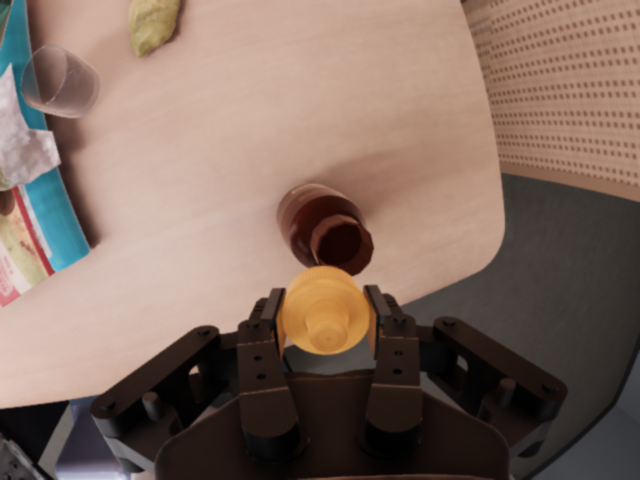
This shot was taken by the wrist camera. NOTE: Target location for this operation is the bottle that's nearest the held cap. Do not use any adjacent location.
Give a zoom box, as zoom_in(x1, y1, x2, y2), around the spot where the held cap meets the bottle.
zoom_in(220, 170, 410, 360)
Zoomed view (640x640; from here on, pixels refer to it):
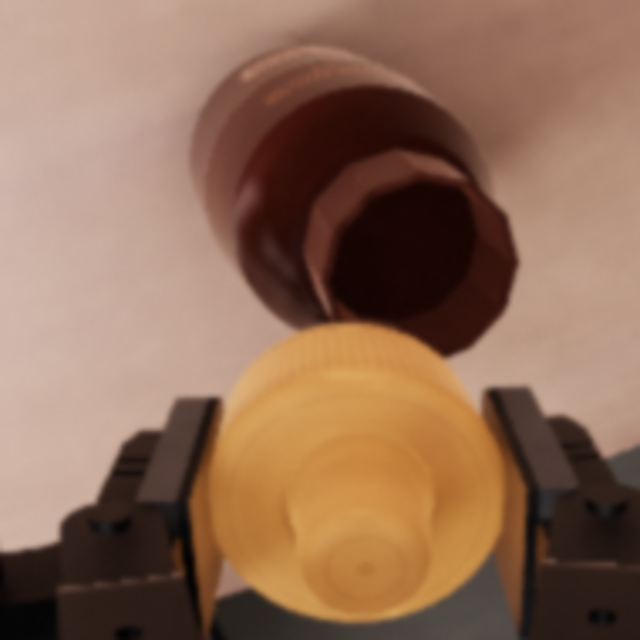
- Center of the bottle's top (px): (423, 271)
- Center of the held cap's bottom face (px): (348, 435)
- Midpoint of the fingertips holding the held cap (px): (354, 466)
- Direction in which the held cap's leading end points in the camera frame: [-0.01, -0.30, 0.95]
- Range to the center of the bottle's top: 18.1 cm
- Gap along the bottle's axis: 0.0252 m
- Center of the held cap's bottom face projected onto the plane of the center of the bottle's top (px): (319, 370)
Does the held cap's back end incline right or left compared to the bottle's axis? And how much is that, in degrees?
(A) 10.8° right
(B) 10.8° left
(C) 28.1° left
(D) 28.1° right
B
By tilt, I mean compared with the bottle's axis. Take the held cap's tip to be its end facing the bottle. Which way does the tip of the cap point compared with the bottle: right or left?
Right
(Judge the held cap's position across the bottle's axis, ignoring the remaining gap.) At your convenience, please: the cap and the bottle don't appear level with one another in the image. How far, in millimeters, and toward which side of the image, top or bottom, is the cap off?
Toward the bottom, 17.0 mm
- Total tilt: 10.8°
